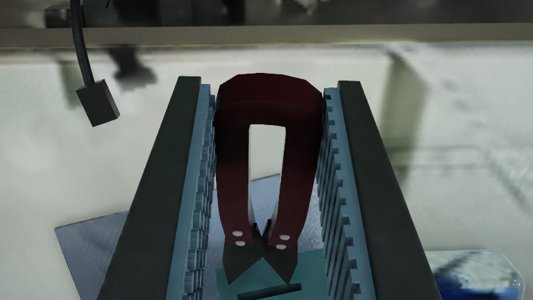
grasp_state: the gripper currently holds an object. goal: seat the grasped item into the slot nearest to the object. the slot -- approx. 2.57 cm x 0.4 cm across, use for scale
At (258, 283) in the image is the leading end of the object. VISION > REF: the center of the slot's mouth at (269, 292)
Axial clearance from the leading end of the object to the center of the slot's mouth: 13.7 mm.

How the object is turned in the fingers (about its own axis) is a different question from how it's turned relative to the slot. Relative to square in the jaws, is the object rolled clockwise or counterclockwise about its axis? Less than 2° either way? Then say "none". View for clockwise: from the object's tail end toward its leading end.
none
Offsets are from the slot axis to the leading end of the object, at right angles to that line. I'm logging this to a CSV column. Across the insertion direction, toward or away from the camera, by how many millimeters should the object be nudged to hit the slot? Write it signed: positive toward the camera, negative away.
-1.7
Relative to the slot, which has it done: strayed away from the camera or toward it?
toward
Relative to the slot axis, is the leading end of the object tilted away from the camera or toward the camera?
Away
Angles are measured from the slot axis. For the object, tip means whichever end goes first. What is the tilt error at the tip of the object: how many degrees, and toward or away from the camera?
3° away from the camera
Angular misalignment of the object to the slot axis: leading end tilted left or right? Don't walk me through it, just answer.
Left
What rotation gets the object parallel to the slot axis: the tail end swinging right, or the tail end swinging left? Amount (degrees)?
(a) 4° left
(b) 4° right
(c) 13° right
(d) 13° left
a
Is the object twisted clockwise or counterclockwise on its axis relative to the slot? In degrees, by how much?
10° clockwise
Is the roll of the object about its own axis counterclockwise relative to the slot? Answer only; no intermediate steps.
No
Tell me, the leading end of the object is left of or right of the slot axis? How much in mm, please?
3.8 mm left
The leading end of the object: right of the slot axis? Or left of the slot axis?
Left
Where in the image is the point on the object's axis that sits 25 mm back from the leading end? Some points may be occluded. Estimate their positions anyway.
(260, 256)
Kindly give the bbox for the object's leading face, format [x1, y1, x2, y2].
[228, 281, 288, 285]
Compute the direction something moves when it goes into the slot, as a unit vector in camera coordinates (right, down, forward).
[0.04, 0.59, 0.80]
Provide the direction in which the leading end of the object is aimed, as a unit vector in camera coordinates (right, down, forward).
[-0.03, 0.56, 0.83]
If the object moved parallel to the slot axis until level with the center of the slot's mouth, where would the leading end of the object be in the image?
(260, 297)
